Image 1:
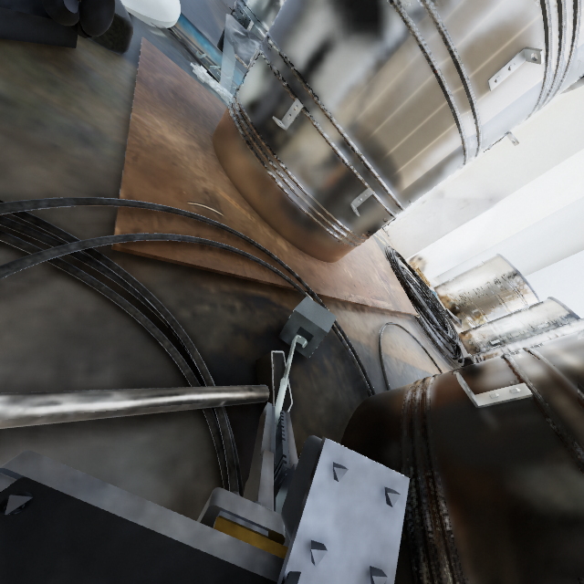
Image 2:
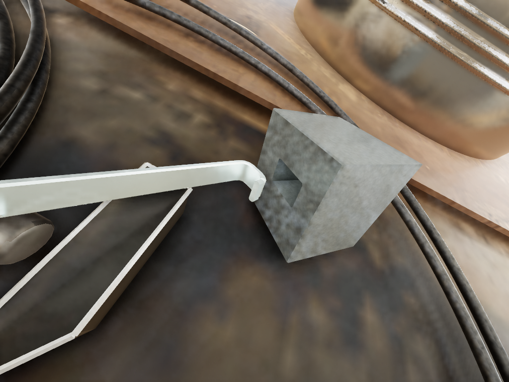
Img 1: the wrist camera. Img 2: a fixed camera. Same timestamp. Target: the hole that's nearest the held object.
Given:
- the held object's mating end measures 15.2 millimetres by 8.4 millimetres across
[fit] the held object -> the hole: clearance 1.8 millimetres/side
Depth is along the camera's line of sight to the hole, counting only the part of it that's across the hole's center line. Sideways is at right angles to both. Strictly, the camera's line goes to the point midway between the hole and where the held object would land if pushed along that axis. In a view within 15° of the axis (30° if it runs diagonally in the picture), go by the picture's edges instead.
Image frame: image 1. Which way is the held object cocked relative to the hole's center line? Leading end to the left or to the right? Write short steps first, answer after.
Leading end at (300, 339)
50 mm back along its center line: (293, 372)
If it were straight, that would be at (280, 367)
The difference has a component of 14.0 px to the right
At about 1.1 px/mm, that's 14.0 / 1.1 = 12.7 mm
Its tail end leans asin(12.7 / 50) = 15° that way, so its leading end points to the left
So: Left
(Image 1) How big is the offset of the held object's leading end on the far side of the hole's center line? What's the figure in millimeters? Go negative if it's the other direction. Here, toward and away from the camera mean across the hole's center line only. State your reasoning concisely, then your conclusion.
Image 1: leading end at (300, 339), hole at (304, 334)
Image 2: leading end at (256, 178), hole at (285, 182)
Let g be the gap along the axis, d the offset away from image 1's camera, and s the offset to the right in image 1
s ≈ -1.1 mm
In image 1 it looks 7.0 mm out along the axis: 0.62 g + 0.79 d = 7.0
In image 2 it looks -1.9 mm across the axis (down is positive): 0.77 d + 0.63 s = -1.9
Solving: g = 13.3 mm, d = -1.6 mm
So: -1.6
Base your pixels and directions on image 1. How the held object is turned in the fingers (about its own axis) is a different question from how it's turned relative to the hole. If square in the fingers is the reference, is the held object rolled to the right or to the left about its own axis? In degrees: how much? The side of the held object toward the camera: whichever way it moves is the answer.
1° left
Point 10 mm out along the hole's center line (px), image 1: (301, 339)
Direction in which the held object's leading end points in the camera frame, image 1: [0.16, -0.43, 0.89]
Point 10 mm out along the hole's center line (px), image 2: (263, 183)
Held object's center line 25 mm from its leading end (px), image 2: (193, 188)
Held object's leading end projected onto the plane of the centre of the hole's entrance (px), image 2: (285, 177)
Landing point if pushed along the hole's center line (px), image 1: (304, 333)
